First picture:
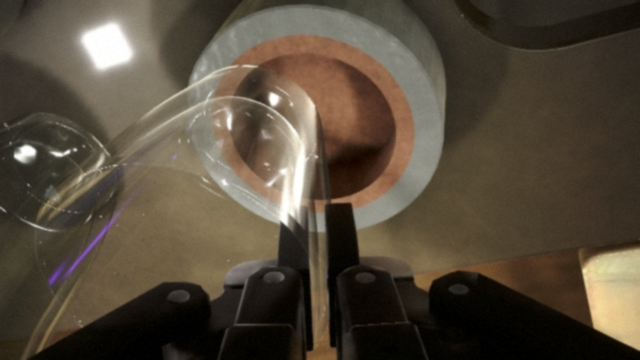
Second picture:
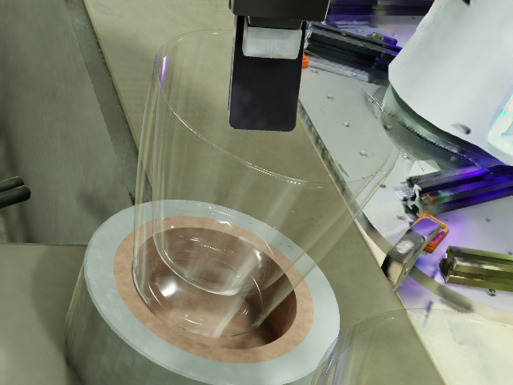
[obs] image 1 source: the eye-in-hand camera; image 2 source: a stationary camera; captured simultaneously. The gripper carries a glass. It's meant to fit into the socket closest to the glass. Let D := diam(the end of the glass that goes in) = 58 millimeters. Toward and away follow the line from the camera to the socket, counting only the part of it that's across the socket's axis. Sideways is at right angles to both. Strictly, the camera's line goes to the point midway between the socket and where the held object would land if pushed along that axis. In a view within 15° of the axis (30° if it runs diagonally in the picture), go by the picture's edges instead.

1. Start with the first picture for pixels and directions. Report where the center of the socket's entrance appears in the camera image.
(311, 131)

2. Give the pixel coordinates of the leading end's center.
(254, 125)

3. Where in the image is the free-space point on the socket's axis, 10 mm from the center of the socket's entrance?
(305, 146)

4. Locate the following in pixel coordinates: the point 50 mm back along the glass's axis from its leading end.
(210, 221)

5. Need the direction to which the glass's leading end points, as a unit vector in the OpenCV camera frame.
[0.17, -0.60, 0.78]

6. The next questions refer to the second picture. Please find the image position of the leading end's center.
(200, 288)

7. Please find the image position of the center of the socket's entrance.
(215, 284)

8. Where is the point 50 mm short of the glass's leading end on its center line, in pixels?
(251, 171)

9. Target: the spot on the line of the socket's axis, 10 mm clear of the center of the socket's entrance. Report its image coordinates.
(223, 263)

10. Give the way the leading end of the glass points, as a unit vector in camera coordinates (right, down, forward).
[-0.34, 0.75, 0.56]

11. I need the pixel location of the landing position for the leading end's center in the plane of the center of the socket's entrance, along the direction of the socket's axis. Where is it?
(190, 312)

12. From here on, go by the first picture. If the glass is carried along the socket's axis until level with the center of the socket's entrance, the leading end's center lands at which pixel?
(262, 109)

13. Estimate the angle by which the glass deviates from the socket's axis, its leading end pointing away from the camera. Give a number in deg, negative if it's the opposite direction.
-2

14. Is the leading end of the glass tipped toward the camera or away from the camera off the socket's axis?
Toward

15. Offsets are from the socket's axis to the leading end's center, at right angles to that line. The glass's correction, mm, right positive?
18.6 mm

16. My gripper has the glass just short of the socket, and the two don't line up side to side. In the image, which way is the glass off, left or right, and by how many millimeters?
Left, 18.6 mm

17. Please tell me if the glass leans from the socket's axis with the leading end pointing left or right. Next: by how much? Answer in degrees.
Left, 1°

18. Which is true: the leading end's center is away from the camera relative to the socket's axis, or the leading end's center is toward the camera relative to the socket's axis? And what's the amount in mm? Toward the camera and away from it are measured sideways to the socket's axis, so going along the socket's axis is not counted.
Toward, 0.7 mm
